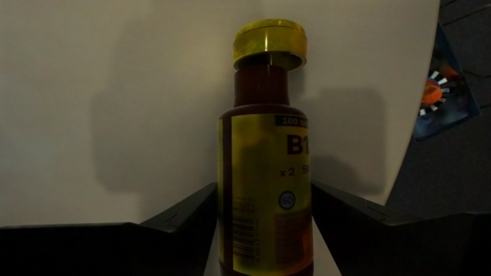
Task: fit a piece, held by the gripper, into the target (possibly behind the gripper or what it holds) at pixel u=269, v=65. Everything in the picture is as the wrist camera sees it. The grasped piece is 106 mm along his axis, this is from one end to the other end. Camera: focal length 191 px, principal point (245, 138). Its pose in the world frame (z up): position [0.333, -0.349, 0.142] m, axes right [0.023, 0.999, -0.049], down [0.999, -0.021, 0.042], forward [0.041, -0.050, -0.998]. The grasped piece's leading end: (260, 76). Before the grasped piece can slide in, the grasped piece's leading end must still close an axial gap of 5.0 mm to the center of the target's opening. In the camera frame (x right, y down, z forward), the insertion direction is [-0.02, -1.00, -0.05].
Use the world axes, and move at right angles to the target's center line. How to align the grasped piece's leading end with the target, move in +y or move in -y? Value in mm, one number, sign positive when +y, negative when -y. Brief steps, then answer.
Move right ≈ 4.9 mm, along [0.00, 1.00, 0.06]
Move away from the camera ≈ -3.4 mm, along [0.00, 0.06, -1.00]
y: 4.9 × 1.0 + -3.4 × 0.06 = 4.7 mm
Final answer: 4.7

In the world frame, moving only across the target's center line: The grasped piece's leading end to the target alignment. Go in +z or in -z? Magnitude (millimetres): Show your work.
Move right ≈ 4.9 mm, along [0.00, 1.00, 0.06]
Move away from the camera ≈ -3.4 mm, along [0.00, 0.06, -1.00]
z: 4.9 × 0.06 + -3.4 × -1.0 = 3.7 mm
Final answer: +z, 3.7 mm

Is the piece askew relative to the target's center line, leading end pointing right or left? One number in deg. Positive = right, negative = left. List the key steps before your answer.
Leading end at (260, 76)
50 mm back along its center line: (262, 164)
If it were straight, that would be at (262, 163)
The difference has a component of 0.5 px right
At about 1.76 px/mm, that's 0.5 / 1.76 = 0.3 mm
Its tail end leans asin(0.3 / 50) = 0° that way
Final answer: 0

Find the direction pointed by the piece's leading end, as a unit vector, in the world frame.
[-0.99, 0.00, -0.11]

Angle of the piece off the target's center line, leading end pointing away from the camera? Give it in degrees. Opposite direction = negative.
7

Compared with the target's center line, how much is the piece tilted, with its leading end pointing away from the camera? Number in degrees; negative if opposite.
7

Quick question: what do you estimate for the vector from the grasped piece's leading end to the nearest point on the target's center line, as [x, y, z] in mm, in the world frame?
[0.0, 4.7, 3.6]

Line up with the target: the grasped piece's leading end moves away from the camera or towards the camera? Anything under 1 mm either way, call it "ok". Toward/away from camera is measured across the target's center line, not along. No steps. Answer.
Towards

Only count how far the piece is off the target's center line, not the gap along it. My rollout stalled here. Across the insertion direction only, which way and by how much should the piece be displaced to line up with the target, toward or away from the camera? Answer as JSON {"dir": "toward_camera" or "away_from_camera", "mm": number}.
{"dir": "toward_camera", "mm": 3.4}

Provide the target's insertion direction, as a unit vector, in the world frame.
[-1.00, 0.00, 0.00]
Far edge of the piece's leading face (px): (261, 85)
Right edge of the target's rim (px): (302, 63)
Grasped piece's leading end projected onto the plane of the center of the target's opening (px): (260, 67)
